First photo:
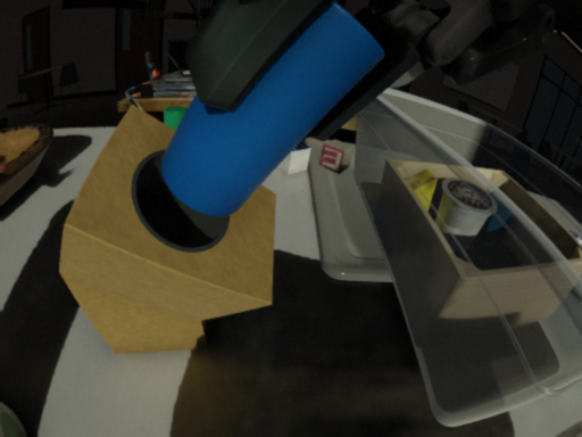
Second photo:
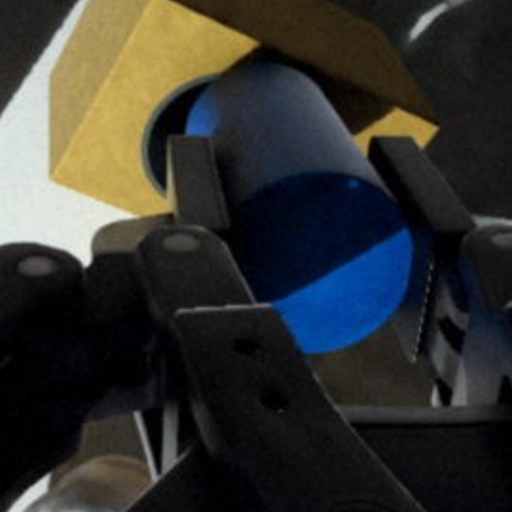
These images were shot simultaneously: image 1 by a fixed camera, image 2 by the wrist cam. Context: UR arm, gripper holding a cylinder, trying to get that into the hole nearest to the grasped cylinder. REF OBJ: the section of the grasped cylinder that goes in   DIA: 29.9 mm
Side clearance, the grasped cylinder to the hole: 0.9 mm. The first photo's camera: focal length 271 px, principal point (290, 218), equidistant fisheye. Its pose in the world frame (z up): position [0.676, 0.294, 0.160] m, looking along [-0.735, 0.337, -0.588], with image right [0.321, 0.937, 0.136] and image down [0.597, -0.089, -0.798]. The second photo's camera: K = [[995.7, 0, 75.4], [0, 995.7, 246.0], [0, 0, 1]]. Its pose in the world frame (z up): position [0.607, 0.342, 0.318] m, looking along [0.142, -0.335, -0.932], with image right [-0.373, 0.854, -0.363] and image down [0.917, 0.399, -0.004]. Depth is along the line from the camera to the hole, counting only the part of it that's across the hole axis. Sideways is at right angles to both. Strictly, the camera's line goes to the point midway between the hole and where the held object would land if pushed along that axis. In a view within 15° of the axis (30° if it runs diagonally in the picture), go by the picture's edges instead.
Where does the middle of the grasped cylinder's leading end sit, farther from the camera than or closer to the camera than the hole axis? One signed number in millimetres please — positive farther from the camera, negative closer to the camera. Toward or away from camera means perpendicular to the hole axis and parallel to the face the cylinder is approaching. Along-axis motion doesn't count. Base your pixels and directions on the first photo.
8
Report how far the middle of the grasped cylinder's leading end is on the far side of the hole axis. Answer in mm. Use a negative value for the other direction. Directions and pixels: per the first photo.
8
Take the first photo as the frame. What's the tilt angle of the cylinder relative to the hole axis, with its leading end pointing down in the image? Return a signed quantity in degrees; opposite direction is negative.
10.2
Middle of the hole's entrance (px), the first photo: (184, 197)
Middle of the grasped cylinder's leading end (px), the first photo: (204, 177)
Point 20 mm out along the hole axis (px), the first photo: (221, 163)
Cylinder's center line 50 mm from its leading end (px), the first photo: (310, 44)
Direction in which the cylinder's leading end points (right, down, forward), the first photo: [-0.63, 0.55, 0.55]
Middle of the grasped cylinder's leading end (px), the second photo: (258, 134)
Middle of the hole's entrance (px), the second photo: (223, 147)
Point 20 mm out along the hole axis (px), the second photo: (238, 201)
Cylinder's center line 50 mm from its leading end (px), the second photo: (305, 240)
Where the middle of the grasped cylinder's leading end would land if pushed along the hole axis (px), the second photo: (255, 125)
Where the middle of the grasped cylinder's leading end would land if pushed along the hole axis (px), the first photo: (197, 183)
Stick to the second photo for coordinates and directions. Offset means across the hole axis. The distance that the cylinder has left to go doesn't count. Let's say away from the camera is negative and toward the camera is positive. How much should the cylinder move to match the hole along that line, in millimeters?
-3 mm
